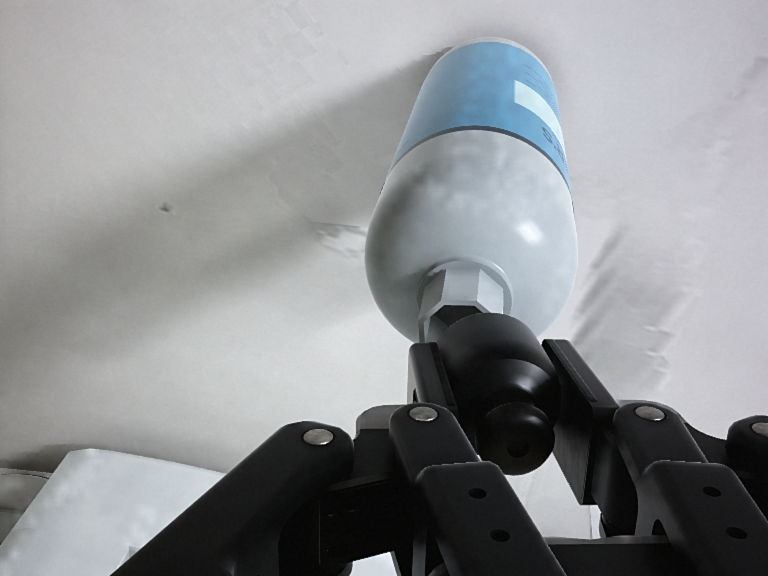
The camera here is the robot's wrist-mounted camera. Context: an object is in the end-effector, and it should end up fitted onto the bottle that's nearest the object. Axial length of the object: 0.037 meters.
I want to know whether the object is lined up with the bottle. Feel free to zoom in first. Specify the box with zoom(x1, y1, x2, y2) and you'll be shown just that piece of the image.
zoom(320, 240, 590, 510)
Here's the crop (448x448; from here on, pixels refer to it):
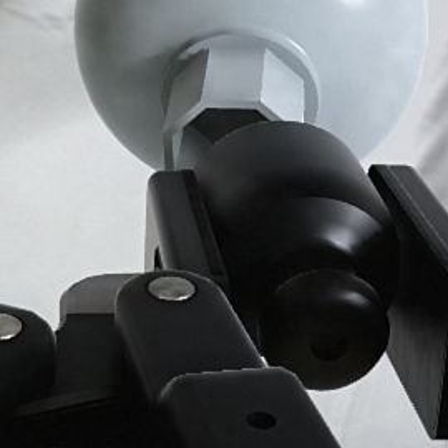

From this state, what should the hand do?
Tilt the object's rear end 12° to the left and 11° further from the camera, pivoting on its leading end. Shift the object 6.6 mm to the left. Then guide it straight on.

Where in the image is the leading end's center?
[273, 203]

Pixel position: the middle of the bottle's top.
[232, 158]

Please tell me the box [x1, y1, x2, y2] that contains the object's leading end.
[179, 117, 366, 285]

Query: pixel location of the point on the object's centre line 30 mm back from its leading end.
[317, 314]

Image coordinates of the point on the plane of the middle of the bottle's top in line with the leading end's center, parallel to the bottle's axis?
[275, 168]
